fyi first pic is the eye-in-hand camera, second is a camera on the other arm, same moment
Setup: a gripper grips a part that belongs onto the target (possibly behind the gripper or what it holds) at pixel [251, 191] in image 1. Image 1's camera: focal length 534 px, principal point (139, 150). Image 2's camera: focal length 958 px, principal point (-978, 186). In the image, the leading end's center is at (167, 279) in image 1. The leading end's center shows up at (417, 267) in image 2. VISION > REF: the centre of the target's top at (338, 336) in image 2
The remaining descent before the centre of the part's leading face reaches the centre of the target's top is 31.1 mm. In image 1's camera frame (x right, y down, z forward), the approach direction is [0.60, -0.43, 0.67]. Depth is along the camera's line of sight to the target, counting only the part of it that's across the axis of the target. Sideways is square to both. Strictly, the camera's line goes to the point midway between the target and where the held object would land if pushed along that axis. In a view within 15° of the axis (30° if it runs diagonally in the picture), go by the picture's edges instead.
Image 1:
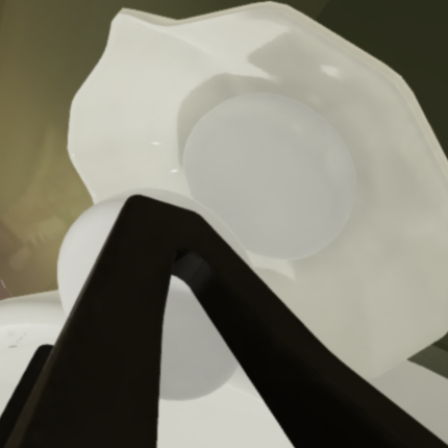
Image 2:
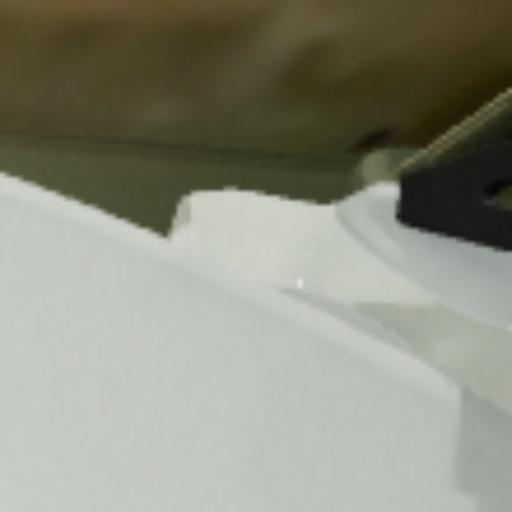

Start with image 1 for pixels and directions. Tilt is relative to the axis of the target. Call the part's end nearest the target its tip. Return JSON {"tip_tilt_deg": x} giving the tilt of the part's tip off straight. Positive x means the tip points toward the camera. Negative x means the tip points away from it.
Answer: {"tip_tilt_deg": -15.9}
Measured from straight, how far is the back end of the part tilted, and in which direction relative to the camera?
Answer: 15.9°, toward the camera
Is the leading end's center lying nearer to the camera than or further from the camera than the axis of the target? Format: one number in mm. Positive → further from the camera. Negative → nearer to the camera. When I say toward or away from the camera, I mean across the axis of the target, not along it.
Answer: +8
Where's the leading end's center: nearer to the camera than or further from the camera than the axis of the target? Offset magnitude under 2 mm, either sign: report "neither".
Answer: Further
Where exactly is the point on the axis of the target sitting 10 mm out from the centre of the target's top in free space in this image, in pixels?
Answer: (231, 212)
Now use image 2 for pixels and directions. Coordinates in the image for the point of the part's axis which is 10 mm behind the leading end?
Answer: (464, 245)
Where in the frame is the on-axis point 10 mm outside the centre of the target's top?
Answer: (371, 316)
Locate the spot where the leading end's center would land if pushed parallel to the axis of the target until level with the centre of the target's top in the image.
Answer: (309, 333)
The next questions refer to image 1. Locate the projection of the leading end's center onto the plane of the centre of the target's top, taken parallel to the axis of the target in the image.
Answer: (236, 207)
